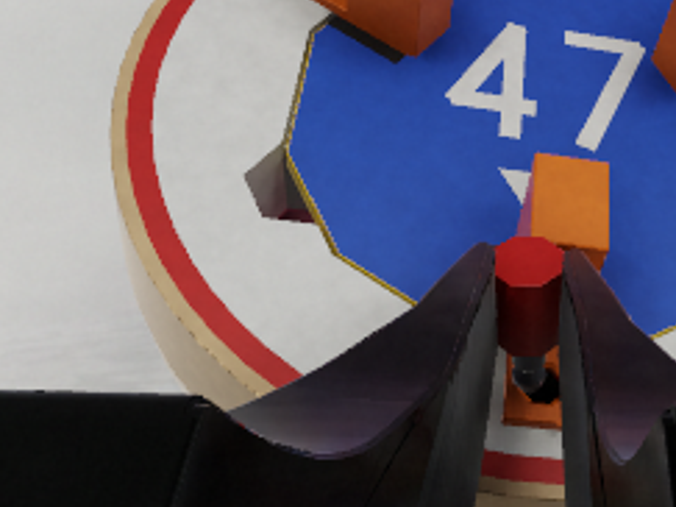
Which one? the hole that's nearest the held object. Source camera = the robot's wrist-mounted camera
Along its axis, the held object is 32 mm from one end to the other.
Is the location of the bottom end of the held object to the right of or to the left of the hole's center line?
Left
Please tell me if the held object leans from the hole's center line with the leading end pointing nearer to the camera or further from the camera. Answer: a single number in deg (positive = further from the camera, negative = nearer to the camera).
-10.9
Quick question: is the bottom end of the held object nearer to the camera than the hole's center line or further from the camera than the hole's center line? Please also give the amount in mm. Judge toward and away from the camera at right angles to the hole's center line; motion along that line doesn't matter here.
4.0 mm nearer
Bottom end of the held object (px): x=529, y=389
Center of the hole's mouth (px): x=542, y=383
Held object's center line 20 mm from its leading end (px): x=527, y=311
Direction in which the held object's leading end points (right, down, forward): [-0.03, 0.73, 0.68]
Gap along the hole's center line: 3.3 mm
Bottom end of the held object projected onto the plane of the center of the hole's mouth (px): x=526, y=397
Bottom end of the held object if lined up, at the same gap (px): x=545, y=375
